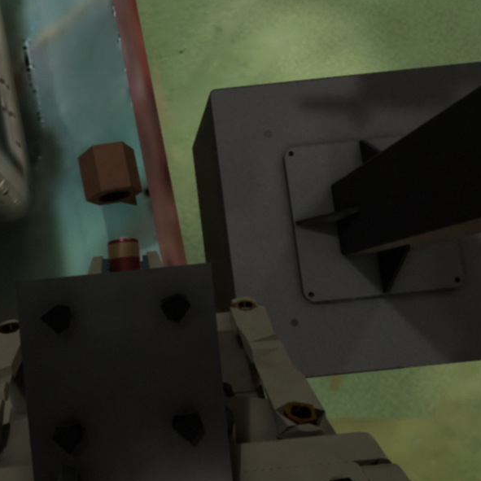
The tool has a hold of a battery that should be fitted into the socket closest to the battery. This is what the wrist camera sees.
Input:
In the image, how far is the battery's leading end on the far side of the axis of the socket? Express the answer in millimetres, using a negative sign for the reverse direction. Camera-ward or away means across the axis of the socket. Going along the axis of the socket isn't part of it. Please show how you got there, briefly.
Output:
Leading end at [122, 237], socket at [114, 196]
Gap along the axis ≈ 20.0 mm
Pushed straight in, it lands at [113, 194]
Its miss has a component of 2.0 px toward the camera
Scale that way ≈ 0.61 px/mm
Offset = 2.0 / 0.61 = 3.3 mm
So: -3.3

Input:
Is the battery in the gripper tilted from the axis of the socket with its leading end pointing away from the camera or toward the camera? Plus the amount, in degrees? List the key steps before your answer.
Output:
If it were straight, the battery would be seen about 80° from end-on
It's seen about 80° from end-on
Its back end leans 80 - 80 = 0°
So: 0 degrees

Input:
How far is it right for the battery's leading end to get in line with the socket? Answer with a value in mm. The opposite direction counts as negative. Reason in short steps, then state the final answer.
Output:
Leading end at [122, 237], socket at [114, 196]
Gap along the axis ≈ 20.0 mm
Pushed straight in, it lands at [113, 194]
Its miss has a component of 0.3 px left
Scale that way ≈ 2.2 px/mm
Offset = 0.3 / 2.2 = 0.1 mm
So: +0.1

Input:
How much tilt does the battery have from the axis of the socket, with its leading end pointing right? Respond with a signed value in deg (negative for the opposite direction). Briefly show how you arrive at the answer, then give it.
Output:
Leading end at [122, 237]
10 mm back along its center line: [124, 259]
If it were straight, that would be at [126, 259]
The difference has a component of 2.3 px left
At about 2.26 px/mm, that's 2.3 / 2.26 = 1.0 mm
Its back end leans asin(1.0 / 10) = 6° that way, so its leading end points right
So: +6
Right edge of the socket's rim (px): [130, 193]
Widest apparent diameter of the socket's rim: 32 px
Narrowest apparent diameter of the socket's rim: 9 px
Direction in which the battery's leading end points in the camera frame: [-0.09, -0.99, 0.09]
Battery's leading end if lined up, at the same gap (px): [122, 238]
